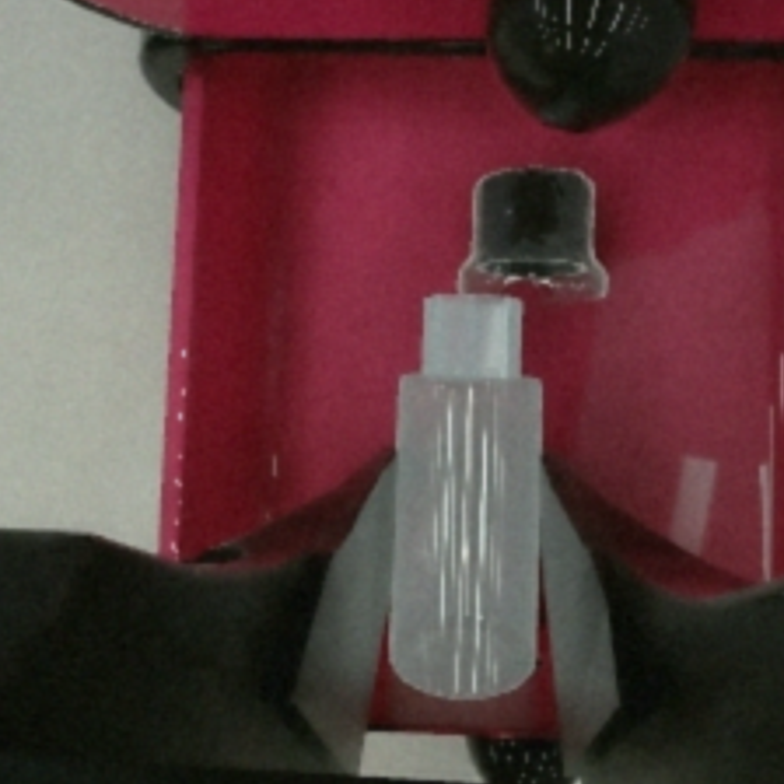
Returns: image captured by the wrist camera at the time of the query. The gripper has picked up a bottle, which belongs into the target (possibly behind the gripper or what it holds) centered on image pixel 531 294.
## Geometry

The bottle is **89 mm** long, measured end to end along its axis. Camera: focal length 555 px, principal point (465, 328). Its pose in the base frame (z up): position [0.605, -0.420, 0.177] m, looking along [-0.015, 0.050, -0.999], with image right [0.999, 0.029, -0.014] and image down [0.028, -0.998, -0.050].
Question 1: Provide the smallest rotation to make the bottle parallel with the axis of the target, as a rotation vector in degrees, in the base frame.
[0, 0, 0]
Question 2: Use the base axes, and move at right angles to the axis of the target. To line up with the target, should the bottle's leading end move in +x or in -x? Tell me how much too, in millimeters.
+x, 15.0 mm
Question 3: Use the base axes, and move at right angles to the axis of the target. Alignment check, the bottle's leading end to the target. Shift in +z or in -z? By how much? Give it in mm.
Can't tell exactly from this view: probably between 23.0 mm -z and 1.0 mm +z. I'd look again from closer, or from another side.
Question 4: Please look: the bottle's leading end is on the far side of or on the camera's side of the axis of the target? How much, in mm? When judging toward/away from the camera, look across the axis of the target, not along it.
Hard to tell from this view: probably between 16.0 mm to the camera's side and 12.0 mm to the far side. I'd look again from closer, or from another side.
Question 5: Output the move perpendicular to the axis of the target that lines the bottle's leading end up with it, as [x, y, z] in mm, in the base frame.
[15.0, 0.0, -2.2]
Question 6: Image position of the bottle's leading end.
(473, 299)
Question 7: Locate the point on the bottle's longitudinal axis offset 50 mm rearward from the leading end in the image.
(467, 499)
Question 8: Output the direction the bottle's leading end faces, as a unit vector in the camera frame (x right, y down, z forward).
[0.03, -1.00, 0.05]
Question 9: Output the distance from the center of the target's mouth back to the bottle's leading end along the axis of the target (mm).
2.1 mm
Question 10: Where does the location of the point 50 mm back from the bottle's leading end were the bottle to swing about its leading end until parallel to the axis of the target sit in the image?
(467, 499)
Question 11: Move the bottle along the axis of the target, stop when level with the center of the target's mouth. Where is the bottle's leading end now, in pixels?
(473, 291)
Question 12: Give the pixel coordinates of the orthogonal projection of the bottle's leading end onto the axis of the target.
(531, 302)
